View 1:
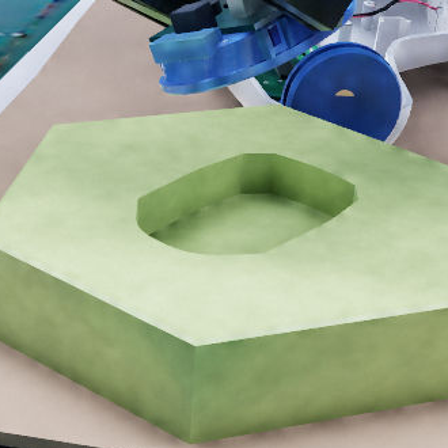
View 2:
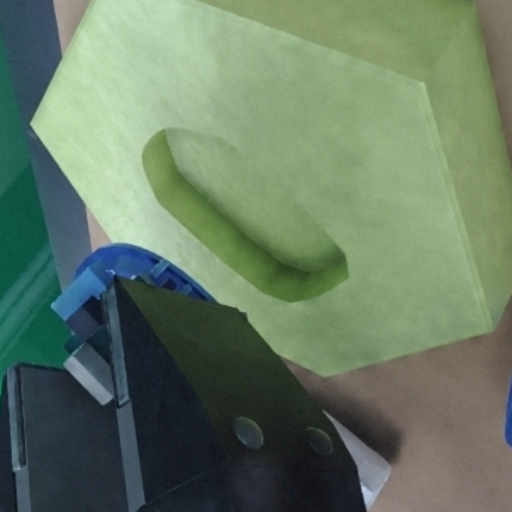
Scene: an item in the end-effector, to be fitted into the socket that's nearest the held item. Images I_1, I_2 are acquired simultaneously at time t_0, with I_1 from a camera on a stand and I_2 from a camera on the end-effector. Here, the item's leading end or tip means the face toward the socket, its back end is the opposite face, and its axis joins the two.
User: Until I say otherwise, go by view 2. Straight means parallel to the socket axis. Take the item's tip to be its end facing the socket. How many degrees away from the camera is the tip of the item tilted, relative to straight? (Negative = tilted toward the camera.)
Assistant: 23°
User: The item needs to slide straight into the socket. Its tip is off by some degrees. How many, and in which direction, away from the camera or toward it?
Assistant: 23 degrees, away from the camera.
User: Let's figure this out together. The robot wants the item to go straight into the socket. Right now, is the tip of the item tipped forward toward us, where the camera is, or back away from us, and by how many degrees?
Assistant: Back away from us, 23 degrees.
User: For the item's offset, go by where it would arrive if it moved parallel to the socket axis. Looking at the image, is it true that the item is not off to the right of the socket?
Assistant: No
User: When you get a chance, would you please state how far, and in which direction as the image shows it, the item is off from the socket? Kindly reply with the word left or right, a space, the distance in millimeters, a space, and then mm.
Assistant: right 3 mm
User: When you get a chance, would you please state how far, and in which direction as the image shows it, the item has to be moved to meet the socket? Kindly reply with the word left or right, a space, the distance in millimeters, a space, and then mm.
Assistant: left 3 mm
